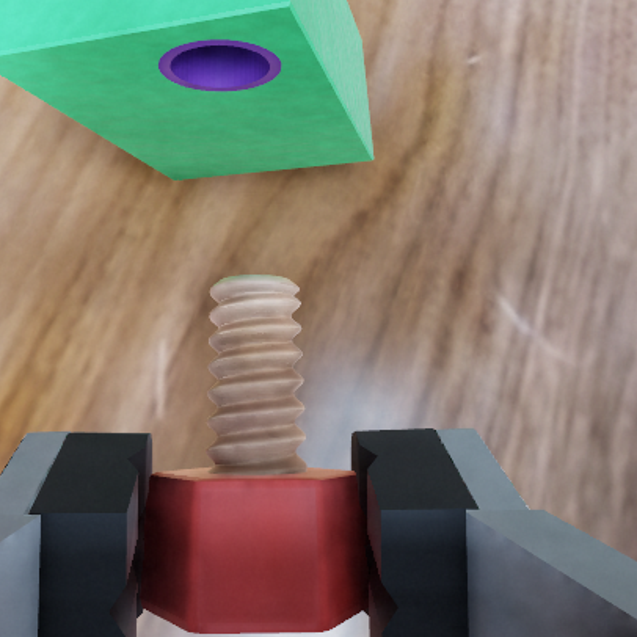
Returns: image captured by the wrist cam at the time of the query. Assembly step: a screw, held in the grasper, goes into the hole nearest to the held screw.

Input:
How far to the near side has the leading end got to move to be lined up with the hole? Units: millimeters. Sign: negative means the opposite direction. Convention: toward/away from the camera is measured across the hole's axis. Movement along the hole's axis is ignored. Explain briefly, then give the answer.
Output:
Leading end at (254, 281), hole at (220, 67)
Gap along the axis ≈ 28.6 mm
Pushed straight in, it lands at (252, 88)
Its miss has a component of 20.9 px to the far side
Scale that way ≈ 2.67 px/mm
Offset = 20.9 / 2.67 = 7.8 mm
So: 7.8
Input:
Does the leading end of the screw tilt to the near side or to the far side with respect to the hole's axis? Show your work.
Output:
Leading end at (254, 281)
30 mm back along its center line: (256, 565)
If it were straight, that would be at (258, 561)
The difference has a component of 4.4 px to the near side
At about 2.33 px/mm, that's 4.4 / 2.33 = 1.9 mm
Its rear end leans asin(1.9 / 30) = 4° that way, so its leading end points to the far side
So: far side
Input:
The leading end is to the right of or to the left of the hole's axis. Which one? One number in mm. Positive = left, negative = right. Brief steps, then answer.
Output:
Leading end at (254, 281), hole at (220, 67)
Gap along the axis ≈ 28.6 mm
Pushed straight in, it lands at (252, 88)
Its miss has a component of 32.4 px right
Scale that way ≈ 6.56 px/mm
Offset = 32.4 / 6.56 = 4.9 mm
So: -4.9
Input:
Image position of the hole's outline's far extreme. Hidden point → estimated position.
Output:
(221, 87)
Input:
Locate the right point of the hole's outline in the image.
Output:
(269, 67)
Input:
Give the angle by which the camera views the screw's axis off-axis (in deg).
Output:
80
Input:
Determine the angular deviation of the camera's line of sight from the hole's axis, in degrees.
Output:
65
